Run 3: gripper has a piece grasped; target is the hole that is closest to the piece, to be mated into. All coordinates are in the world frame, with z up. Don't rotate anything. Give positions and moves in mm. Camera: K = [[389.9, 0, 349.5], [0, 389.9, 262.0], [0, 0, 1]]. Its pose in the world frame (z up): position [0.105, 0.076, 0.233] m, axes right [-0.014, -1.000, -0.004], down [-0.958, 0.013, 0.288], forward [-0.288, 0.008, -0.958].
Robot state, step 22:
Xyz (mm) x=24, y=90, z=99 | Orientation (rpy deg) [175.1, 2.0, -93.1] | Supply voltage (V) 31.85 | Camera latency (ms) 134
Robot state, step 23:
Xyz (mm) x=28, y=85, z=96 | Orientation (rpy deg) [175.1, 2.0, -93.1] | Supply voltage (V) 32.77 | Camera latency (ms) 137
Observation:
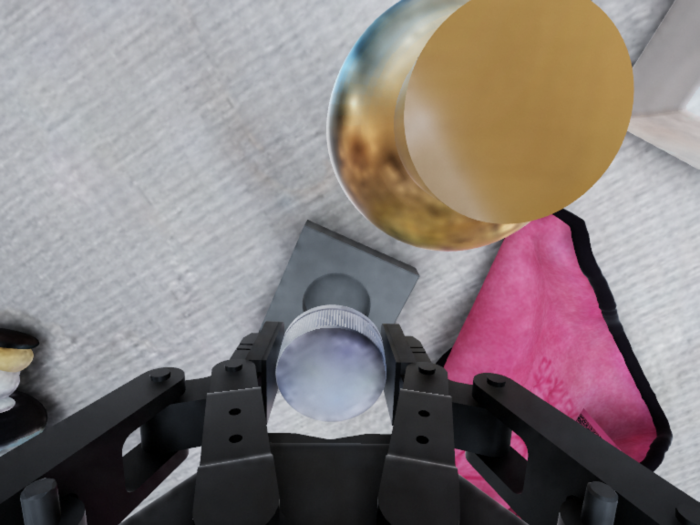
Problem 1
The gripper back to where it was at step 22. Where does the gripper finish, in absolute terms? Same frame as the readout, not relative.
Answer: x=24, y=90, z=99
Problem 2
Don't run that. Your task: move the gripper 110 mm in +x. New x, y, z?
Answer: x=138, y=85, z=96
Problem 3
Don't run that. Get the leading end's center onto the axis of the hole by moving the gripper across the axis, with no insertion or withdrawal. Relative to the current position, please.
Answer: x=-14, y=2, z=0
